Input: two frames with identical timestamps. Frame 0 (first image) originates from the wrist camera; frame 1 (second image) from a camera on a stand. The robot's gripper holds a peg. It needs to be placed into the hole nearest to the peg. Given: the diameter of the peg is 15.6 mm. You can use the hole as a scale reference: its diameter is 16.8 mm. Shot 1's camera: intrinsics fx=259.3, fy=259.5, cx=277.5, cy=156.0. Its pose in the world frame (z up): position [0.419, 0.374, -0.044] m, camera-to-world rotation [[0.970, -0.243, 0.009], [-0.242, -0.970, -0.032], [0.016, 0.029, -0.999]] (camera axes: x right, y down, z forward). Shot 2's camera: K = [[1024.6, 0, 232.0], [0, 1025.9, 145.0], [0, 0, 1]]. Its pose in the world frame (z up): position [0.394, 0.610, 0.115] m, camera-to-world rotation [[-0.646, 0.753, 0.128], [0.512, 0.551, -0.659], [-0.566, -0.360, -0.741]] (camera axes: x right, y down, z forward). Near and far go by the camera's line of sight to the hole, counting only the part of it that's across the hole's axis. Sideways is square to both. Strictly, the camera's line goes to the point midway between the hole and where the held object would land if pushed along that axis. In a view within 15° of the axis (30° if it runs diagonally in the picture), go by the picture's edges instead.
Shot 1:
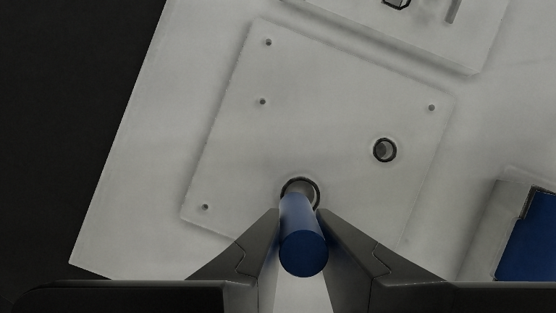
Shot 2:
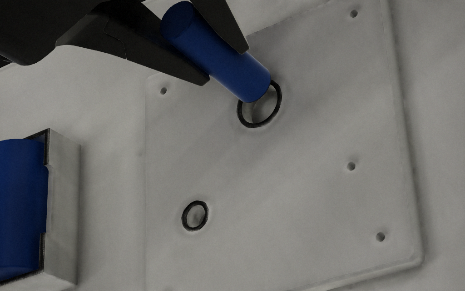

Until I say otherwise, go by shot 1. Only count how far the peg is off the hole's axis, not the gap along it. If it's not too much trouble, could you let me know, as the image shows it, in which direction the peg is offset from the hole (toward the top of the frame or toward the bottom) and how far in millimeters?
Toward the bottom of the frame, 4.0 mm
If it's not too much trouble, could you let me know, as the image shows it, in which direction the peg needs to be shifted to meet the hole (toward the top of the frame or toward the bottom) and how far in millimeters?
Toward the top of the frame, 4.0 mm
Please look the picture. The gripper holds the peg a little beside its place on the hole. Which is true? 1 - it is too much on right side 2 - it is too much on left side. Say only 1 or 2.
2
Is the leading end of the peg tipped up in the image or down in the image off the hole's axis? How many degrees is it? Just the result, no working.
up, 4°
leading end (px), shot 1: (294, 206)
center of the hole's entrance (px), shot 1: (300, 197)
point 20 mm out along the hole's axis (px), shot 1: (305, 205)
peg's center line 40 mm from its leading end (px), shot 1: (301, 242)
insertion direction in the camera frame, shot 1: [-0.02, -0.03, 1.00]
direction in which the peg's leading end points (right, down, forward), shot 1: [0.01, -0.11, 0.99]
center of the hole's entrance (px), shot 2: (258, 103)
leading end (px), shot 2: (254, 85)
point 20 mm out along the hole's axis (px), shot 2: (229, 81)
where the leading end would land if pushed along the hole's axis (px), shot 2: (261, 90)
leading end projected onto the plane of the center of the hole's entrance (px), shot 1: (293, 204)
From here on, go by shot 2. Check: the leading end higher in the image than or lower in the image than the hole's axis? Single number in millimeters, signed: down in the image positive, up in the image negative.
-4.6
